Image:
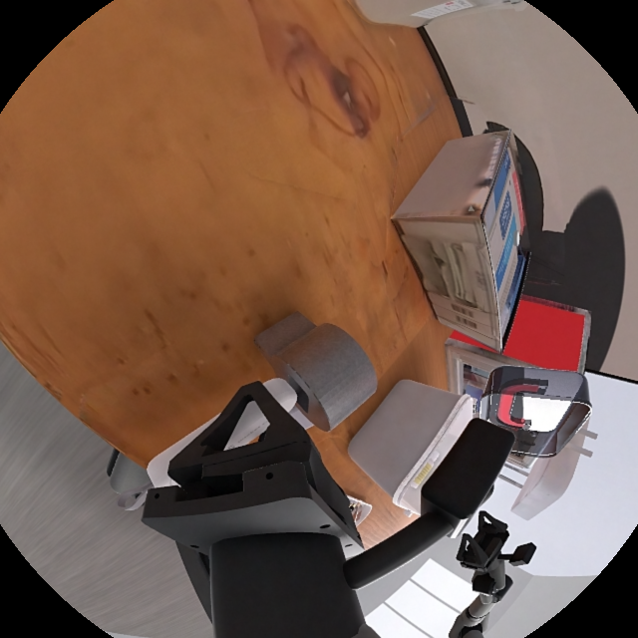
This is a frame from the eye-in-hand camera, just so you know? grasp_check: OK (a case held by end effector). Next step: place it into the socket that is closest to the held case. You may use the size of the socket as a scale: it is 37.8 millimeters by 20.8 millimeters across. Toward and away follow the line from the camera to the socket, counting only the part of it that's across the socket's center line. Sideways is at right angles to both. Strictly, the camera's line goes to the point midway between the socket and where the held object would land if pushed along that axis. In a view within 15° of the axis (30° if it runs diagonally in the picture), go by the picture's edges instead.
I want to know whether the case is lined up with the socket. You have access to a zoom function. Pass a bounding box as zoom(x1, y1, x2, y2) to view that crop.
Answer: zoom(200, 320, 330, 450)
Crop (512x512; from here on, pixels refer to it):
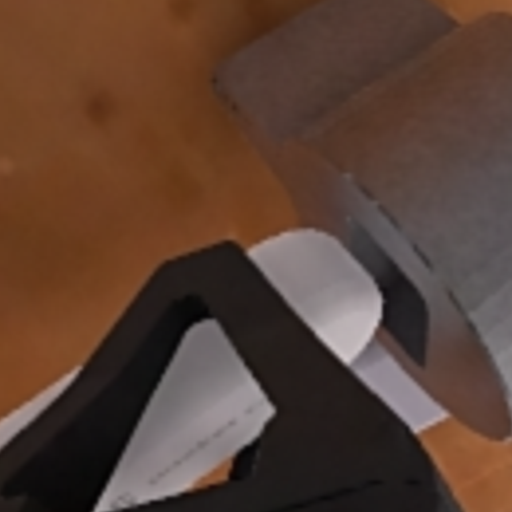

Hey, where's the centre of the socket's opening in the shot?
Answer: (388, 298)

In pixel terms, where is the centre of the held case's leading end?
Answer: (359, 269)

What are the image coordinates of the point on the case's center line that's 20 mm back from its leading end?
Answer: (270, 335)

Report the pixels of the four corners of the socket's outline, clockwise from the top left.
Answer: (346, 207), (429, 300), (425, 375), (356, 295)

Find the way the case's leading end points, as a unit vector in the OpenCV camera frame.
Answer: [0.74, -0.49, 0.46]

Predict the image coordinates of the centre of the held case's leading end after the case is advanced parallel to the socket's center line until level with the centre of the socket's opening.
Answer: (360, 269)

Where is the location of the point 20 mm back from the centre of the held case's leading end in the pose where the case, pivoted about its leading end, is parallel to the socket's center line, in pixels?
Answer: (268, 333)

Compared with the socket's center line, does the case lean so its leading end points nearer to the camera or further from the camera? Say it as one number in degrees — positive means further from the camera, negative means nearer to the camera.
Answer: 1

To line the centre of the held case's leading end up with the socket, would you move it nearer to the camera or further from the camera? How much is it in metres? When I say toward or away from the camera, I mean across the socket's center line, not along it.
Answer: Can't tell exactly from this view: somewhere between 0.0080 m nearer and 0.0050 m further. A closer look or another angle would help.

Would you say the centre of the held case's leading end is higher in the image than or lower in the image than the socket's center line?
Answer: Higher

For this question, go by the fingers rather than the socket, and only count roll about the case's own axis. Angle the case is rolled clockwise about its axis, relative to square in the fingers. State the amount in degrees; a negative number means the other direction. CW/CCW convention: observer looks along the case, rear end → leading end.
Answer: 29

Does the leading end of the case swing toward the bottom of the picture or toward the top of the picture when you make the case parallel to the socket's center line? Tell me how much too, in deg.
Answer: 1 degree down

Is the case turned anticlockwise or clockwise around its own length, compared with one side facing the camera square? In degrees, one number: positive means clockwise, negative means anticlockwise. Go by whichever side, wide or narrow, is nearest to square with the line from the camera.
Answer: -21
